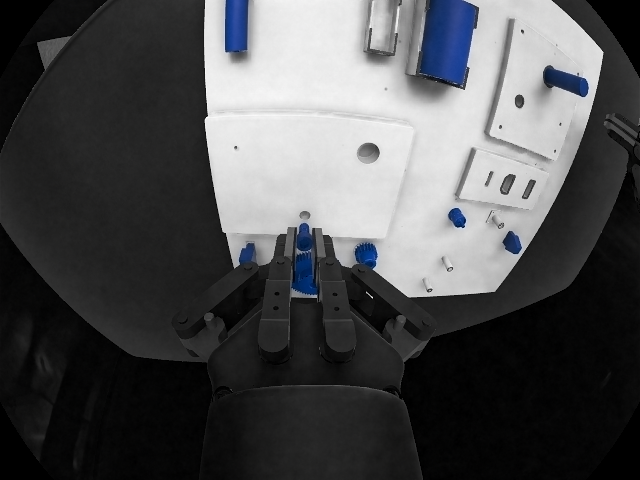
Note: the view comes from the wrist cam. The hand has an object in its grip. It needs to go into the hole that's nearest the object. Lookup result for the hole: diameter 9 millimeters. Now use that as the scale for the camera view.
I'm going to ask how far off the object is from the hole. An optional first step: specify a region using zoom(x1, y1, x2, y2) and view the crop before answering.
zoom(260, 180, 360, 280)
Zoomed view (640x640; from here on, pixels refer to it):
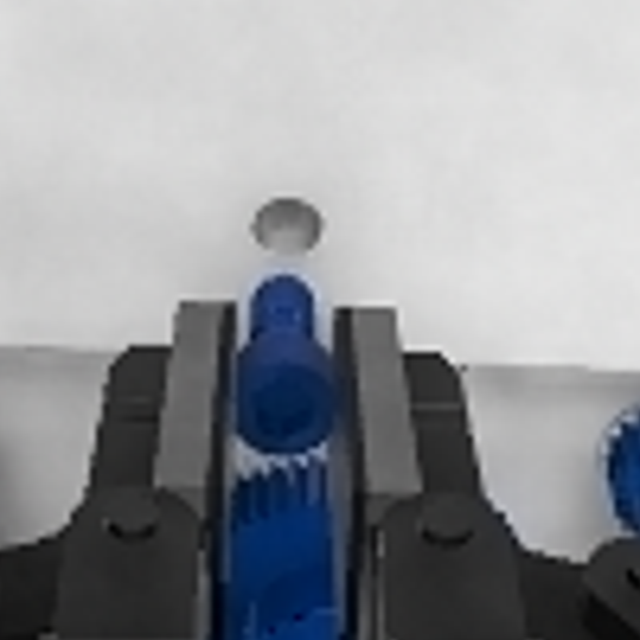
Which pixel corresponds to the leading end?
(283, 303)
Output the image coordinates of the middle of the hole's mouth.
(287, 228)
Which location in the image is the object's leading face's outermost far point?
(282, 332)
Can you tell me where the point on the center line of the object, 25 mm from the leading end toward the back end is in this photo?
(283, 397)
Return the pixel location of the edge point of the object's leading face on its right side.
(315, 304)
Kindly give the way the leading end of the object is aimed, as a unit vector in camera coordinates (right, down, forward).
[-0.05, -0.47, 0.88]
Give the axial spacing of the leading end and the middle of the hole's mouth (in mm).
8.2 mm
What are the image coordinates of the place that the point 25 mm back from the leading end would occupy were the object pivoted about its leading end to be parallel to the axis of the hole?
(279, 436)
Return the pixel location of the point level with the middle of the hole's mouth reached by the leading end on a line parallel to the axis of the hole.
(285, 265)
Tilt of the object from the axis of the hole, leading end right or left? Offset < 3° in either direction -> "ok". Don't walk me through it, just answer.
ok
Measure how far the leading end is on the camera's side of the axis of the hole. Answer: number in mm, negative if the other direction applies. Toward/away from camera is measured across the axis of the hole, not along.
-6.1
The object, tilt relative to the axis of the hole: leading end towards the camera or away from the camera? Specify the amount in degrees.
Away, 13°
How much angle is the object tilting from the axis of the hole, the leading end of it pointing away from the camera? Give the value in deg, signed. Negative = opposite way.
13
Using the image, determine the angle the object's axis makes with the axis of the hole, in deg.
13°
